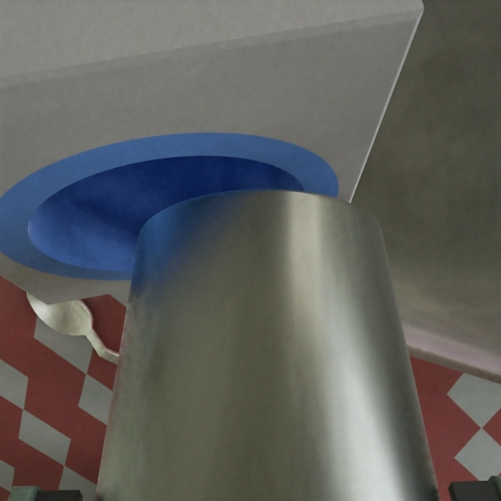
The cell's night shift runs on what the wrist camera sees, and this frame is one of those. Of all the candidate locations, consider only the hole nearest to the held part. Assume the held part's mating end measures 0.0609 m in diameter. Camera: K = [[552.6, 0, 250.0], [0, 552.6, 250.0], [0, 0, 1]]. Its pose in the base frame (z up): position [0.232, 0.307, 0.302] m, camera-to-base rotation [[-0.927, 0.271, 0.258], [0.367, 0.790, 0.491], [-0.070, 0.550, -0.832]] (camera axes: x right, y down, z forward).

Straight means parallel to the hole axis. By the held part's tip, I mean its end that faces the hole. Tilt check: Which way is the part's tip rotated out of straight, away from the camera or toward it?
The tip is rotated 2° away from the camera.

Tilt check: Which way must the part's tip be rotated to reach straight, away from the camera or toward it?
The tip must be rotated 2° toward the camera.

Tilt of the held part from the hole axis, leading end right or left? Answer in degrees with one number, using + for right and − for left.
10

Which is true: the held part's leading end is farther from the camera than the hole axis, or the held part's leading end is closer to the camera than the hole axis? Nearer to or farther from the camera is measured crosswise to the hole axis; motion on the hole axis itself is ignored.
Closer

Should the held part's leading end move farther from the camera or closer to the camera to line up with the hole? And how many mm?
Farther, 1.0 mm

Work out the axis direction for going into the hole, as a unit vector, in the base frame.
[0.00, -0.64, -0.77]

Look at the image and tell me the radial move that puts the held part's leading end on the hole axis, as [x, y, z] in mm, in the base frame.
[18.1, -4.0, 3.4]

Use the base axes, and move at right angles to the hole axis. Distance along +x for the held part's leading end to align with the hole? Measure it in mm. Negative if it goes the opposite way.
18.1

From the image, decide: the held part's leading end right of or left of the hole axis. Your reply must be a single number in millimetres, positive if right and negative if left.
18.8

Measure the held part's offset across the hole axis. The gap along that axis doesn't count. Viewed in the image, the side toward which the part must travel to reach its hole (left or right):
Left
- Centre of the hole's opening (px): (173, 225)
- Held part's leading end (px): (259, 244)
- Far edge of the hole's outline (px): (188, 266)
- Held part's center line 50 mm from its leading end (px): (265, 482)
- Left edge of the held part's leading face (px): (140, 246)
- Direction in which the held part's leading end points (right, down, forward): [-0.02, -0.93, 0.37]
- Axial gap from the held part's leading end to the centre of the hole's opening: 8.6 mm
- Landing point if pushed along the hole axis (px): (252, 209)
